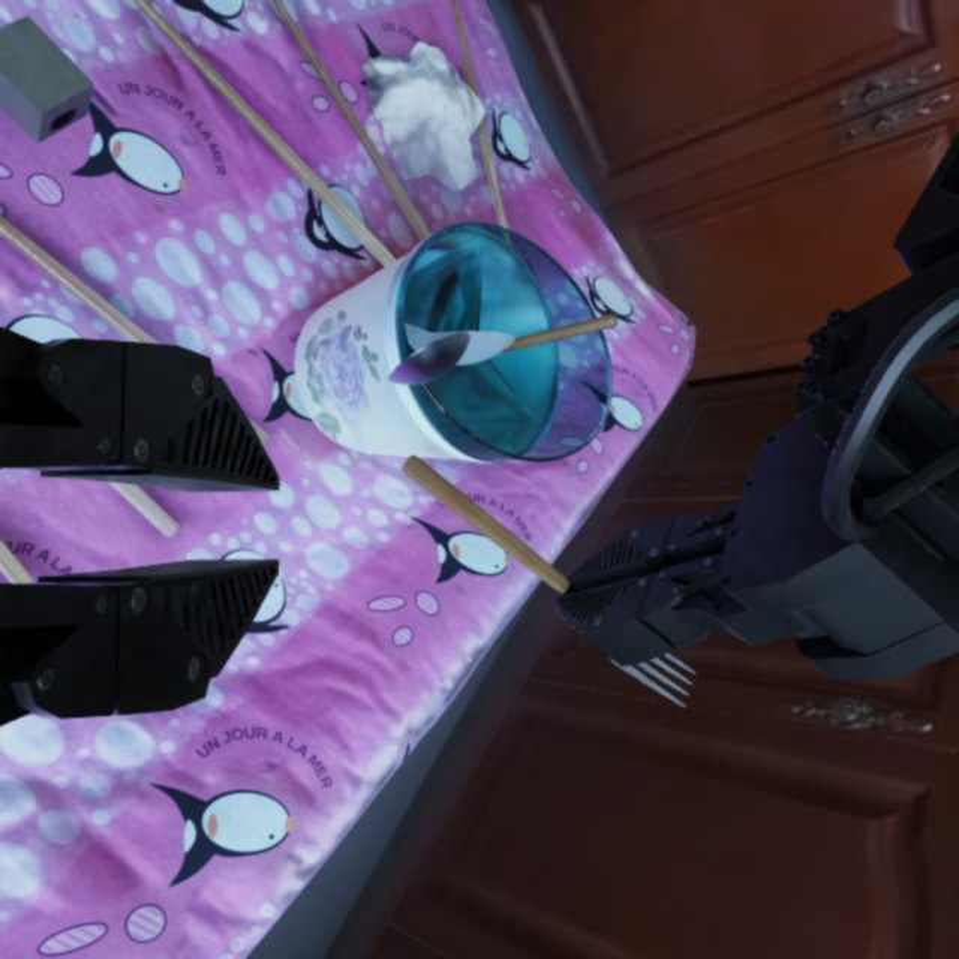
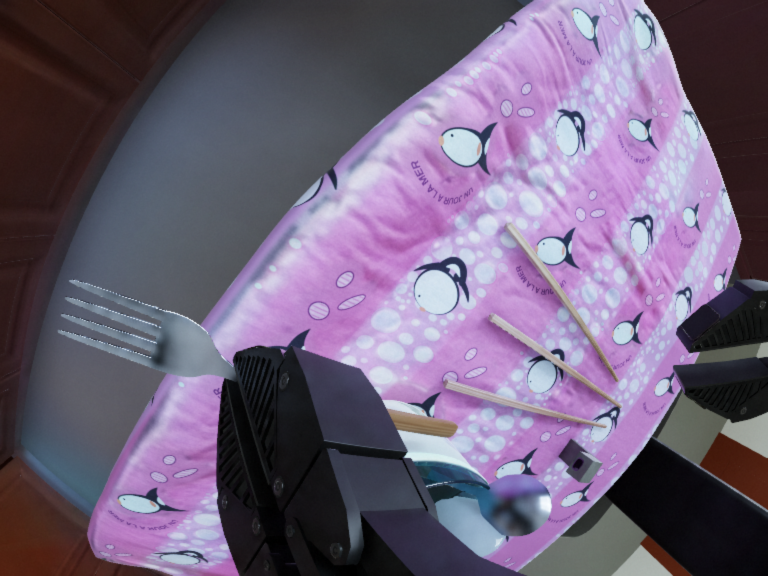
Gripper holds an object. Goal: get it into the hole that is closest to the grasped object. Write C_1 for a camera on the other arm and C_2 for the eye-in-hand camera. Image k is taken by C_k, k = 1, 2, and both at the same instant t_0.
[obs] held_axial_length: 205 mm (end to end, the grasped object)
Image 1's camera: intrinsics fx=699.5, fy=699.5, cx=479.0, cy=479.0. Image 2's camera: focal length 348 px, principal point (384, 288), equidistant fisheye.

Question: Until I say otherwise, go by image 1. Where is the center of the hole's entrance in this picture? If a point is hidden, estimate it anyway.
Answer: (63, 119)
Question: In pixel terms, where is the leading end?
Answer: (406, 461)
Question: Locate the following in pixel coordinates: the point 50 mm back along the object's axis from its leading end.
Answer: (482, 522)
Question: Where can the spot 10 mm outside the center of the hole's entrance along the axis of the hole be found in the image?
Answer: (84, 140)
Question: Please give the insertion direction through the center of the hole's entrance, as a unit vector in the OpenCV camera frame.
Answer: [-0.66, -0.68, -0.32]
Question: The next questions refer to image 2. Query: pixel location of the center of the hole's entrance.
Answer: (577, 464)
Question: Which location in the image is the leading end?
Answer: (453, 430)
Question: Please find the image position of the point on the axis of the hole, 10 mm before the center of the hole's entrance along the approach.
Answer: (574, 463)
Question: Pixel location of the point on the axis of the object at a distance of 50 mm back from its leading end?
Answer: (393, 418)
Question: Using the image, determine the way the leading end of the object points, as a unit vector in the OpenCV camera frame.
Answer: [0.75, 0.39, 0.54]
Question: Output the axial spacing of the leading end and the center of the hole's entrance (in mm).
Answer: 198 mm
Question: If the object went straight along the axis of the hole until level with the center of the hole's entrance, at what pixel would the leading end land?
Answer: (579, 464)
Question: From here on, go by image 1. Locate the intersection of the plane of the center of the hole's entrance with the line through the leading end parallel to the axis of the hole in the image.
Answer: (61, 118)
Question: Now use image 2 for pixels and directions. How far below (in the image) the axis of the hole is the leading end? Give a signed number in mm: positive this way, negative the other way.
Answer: 0
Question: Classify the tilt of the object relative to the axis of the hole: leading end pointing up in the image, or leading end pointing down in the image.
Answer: up
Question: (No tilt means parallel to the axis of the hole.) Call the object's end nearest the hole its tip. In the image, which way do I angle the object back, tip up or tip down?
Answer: Tip down
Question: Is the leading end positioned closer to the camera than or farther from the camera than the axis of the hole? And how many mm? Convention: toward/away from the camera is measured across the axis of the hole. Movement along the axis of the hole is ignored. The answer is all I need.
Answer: closer, 2 mm
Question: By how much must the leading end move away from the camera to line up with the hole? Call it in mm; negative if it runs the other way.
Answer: 2
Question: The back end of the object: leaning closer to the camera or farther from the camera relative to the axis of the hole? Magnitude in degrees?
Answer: closer, 6.3°
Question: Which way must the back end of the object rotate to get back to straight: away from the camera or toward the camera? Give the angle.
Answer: Away from the camera, 6.3°
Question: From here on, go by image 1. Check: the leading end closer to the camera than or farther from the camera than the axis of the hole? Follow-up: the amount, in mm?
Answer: closer, 2 mm
